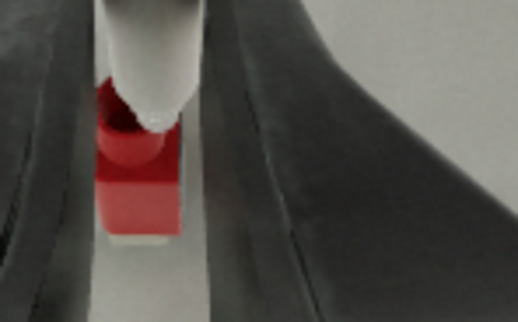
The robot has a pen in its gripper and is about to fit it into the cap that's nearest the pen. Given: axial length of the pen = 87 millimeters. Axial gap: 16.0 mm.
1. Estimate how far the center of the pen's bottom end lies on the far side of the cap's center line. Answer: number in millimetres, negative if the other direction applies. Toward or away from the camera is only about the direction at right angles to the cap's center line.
-9

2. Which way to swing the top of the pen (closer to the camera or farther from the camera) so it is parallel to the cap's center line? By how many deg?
1 deg farther

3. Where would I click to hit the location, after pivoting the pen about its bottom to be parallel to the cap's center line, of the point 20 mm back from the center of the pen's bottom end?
(152, 53)

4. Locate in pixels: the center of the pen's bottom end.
(158, 123)

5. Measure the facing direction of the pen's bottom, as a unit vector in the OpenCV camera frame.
[0.04, 0.53, 0.85]

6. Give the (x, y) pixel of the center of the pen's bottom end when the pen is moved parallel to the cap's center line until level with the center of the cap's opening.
(162, 171)

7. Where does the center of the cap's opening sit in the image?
(127, 104)
